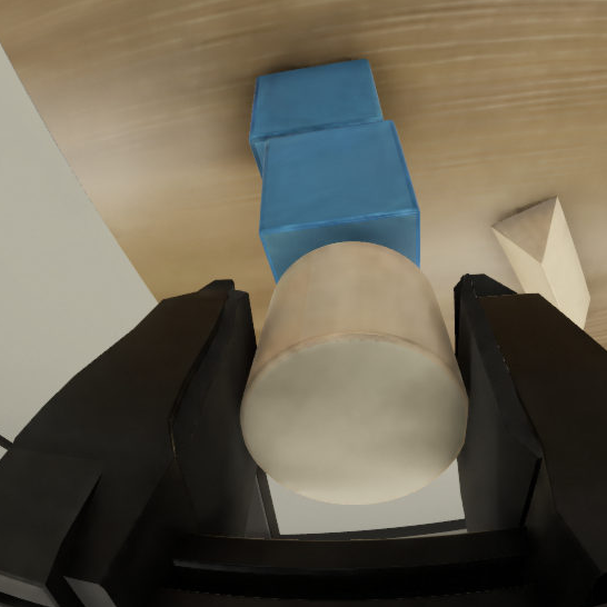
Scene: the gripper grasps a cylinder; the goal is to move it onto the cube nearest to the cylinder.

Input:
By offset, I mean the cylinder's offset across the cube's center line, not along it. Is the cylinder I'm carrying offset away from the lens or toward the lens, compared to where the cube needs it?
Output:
It's offset toward the lens.

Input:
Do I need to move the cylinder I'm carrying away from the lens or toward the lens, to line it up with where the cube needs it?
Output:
I need to move it away from the lens.

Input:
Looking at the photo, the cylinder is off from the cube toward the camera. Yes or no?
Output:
Yes

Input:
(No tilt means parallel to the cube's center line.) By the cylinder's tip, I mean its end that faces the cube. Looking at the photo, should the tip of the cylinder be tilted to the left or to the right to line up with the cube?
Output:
To the left.

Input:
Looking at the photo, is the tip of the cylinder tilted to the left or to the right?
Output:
To the right.

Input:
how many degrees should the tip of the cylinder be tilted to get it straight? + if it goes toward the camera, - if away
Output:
+27°

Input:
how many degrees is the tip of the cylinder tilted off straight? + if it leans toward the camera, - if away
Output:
-27°

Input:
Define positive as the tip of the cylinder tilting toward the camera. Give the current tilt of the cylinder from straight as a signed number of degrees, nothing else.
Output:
-27
